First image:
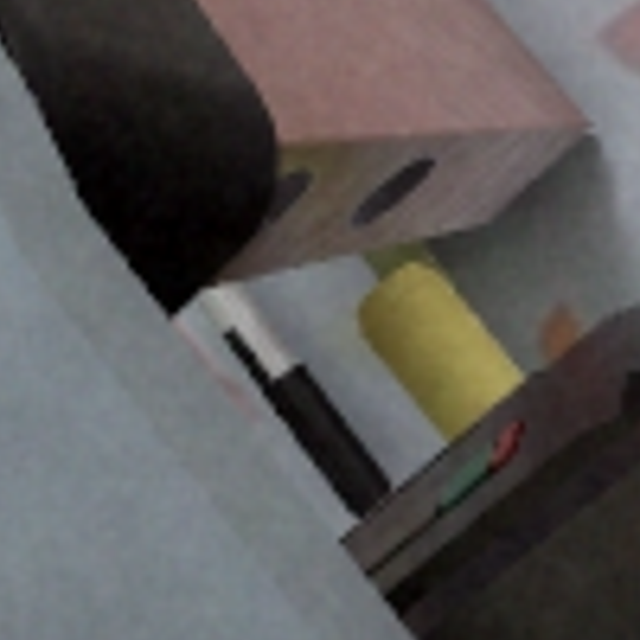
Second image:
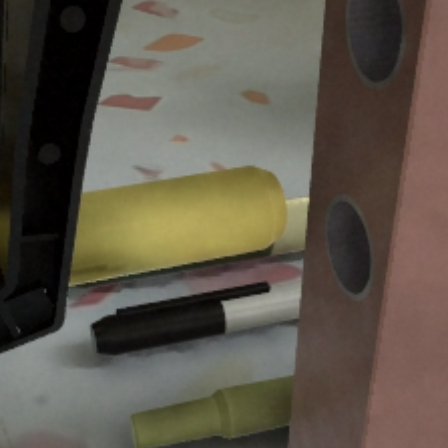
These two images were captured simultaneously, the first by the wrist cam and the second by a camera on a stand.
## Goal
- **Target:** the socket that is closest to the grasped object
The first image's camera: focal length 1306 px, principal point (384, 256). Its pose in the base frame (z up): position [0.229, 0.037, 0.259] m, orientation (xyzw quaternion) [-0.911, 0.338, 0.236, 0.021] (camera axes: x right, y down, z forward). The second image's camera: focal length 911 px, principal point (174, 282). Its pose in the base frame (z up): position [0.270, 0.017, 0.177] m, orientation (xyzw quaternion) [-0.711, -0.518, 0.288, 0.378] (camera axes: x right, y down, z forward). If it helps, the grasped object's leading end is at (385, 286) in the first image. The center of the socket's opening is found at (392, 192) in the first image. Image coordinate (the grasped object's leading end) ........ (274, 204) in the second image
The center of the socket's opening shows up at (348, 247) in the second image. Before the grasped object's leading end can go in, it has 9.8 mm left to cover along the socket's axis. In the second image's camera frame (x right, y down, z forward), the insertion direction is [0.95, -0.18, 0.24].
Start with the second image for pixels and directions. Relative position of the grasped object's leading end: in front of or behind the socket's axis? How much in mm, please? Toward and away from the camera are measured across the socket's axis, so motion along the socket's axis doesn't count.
2 mm behind
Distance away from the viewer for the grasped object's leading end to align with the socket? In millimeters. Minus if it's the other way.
-2
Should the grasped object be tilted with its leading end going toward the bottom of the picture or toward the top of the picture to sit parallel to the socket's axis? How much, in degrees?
0°
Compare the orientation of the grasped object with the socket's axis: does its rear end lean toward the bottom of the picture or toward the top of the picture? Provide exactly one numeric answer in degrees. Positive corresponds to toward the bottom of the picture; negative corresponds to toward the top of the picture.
0
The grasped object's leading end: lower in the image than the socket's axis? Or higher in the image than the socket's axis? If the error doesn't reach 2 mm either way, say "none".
higher
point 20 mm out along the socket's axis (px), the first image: (486, 311)
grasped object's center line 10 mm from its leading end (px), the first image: (434, 347)
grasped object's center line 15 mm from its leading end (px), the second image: (180, 220)
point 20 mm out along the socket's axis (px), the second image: (224, 270)
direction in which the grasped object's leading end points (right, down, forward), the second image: [0.95, -0.18, 0.26]
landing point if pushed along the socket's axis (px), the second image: (333, 194)
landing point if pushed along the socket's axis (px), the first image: (339, 228)
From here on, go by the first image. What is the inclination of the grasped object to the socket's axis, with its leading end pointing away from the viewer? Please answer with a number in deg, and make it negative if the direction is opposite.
1
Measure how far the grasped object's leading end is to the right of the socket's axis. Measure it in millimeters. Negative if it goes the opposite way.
-8
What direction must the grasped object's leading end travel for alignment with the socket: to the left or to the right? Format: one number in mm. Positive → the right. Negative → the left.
8
